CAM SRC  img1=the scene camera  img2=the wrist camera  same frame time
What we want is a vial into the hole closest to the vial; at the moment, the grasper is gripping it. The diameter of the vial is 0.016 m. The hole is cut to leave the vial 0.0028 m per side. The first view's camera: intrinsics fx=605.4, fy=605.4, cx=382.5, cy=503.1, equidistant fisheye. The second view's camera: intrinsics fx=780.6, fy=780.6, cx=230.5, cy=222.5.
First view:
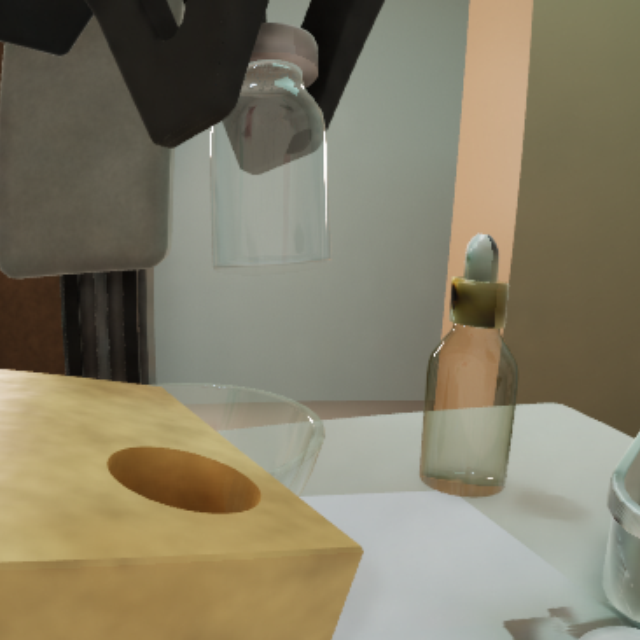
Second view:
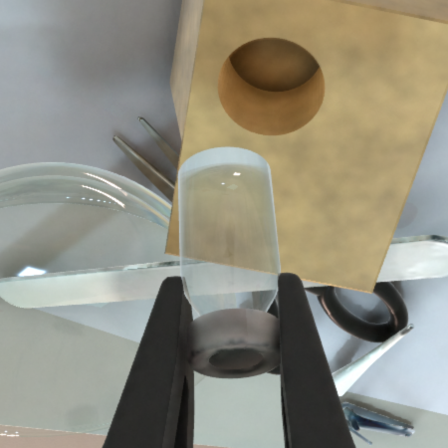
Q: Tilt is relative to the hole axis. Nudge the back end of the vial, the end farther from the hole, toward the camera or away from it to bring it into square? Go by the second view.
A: Toward the camera

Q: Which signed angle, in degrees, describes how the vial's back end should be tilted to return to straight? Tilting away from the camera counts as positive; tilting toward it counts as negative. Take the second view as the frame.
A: -20.7°

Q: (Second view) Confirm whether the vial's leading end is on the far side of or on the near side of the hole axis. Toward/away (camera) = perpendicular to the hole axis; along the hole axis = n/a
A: far side

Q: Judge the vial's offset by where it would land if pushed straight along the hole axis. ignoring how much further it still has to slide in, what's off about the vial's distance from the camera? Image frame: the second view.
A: it's too far
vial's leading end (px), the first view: x=272, y=264
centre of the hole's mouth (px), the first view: x=184, y=477
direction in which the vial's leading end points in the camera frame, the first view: [0.05, 0.98, 0.21]
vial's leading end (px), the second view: x=224, y=175
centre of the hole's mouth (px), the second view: x=270, y=88
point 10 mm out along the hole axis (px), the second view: x=268, y=111
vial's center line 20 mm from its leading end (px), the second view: x=230, y=277
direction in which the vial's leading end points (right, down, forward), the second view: [-0.05, -0.84, 0.54]
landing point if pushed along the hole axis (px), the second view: x=239, y=97
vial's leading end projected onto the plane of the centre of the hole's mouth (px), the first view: x=211, y=469
